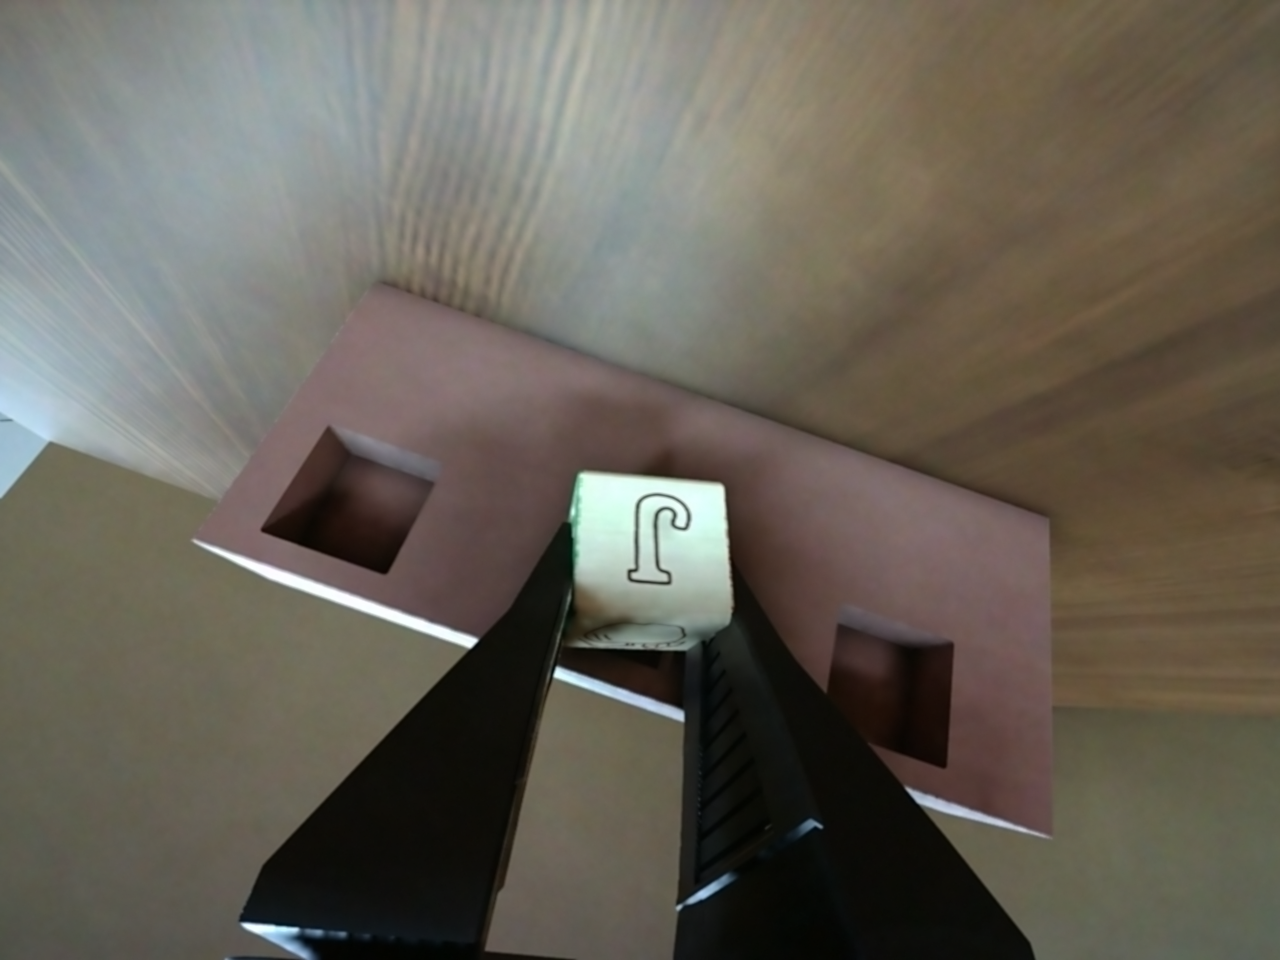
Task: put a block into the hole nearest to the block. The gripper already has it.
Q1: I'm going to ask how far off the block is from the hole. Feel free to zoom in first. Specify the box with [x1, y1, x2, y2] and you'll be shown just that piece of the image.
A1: [510, 420, 830, 740]
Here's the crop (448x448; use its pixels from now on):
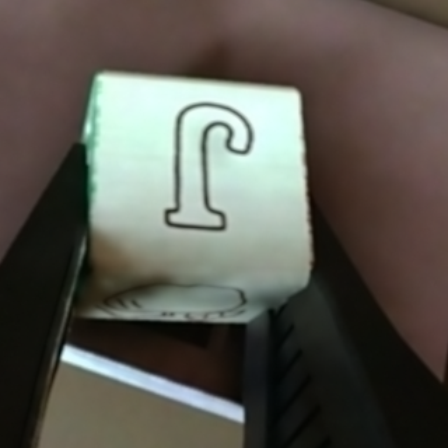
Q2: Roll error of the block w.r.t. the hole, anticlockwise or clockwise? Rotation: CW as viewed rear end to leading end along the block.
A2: Anticlockwise
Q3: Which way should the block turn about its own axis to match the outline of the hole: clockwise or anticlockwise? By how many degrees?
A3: Clockwise, 17°
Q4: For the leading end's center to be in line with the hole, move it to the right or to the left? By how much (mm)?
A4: Left, 0.1 mm
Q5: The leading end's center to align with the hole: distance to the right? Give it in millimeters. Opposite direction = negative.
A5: -0.1
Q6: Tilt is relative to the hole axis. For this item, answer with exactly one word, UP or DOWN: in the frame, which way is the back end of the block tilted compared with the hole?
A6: UP
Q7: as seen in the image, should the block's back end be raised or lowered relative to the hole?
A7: it should be lowered.
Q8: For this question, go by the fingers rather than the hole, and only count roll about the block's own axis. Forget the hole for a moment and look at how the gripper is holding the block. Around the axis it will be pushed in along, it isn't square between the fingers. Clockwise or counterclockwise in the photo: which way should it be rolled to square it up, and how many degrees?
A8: clockwise, 7 degrees
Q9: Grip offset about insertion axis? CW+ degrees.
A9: -7°
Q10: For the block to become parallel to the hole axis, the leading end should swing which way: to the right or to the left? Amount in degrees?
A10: Right, 3°
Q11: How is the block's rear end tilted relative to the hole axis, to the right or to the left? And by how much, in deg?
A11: Right, 3°
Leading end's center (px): (164, 231)
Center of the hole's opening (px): (161, 237)
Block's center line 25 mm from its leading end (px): (196, 181)
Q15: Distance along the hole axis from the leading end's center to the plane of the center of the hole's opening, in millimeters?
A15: Unclear when looking along the axis: roughly 0 to 6 mm. A look from the side would help.
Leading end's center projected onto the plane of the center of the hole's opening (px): (161, 236)
